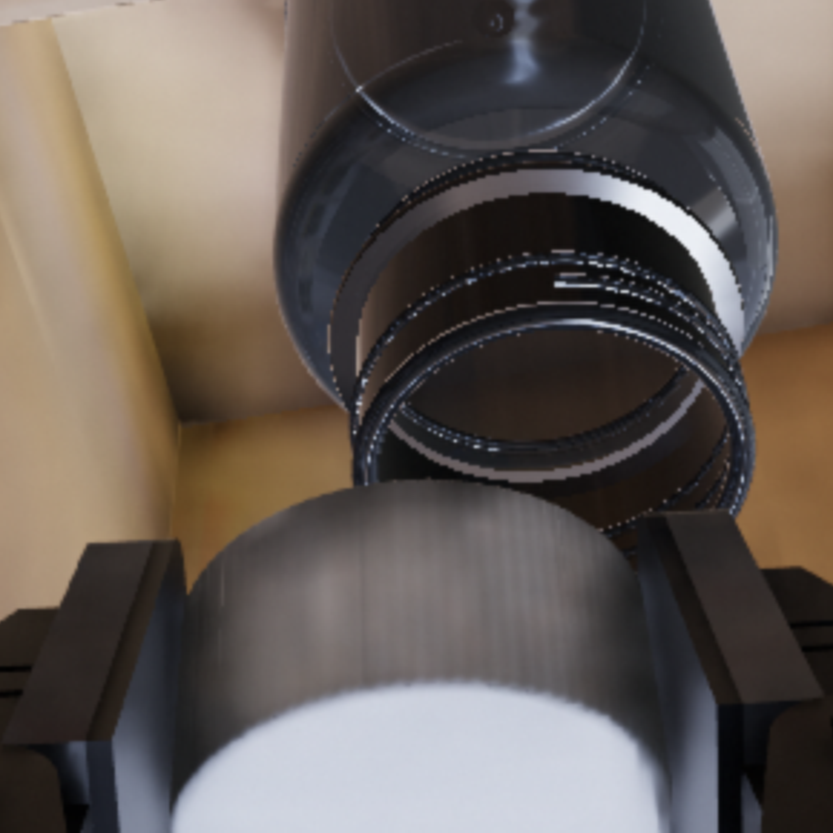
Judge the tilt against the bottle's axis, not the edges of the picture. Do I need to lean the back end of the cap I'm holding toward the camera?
Yes.
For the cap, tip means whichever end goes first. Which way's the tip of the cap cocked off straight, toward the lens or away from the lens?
Toward
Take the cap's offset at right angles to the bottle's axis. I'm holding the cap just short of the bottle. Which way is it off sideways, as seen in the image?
Left.
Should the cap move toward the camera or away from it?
toward
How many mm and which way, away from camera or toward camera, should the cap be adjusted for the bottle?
7.5 mm toward the camera.
